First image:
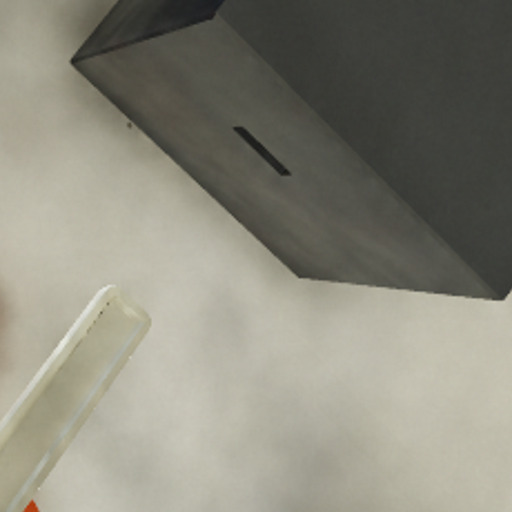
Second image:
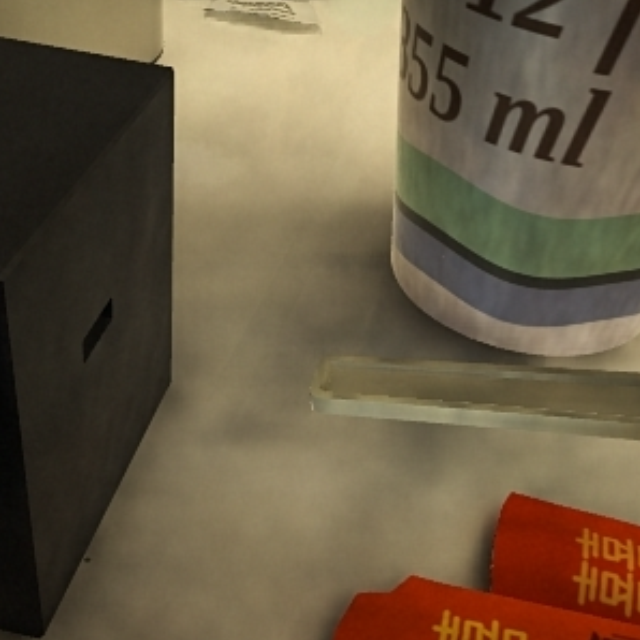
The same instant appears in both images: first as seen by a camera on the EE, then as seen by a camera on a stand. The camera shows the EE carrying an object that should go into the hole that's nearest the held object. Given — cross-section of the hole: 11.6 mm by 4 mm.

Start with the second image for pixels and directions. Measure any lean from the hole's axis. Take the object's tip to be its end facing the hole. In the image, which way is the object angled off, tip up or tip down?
Tip down

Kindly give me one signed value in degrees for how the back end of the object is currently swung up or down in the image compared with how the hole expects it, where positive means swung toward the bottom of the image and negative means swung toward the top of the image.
-7°

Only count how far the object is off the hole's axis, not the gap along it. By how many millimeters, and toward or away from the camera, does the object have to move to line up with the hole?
1.2 mm away from the camera.

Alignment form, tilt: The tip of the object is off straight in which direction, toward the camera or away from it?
The tip is off straight by 8° away from the camera.

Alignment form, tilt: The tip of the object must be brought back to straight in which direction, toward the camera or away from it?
The tip must be brought back 8° toward the camera.

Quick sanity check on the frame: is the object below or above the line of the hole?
Below

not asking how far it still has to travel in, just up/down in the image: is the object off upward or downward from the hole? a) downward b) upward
a
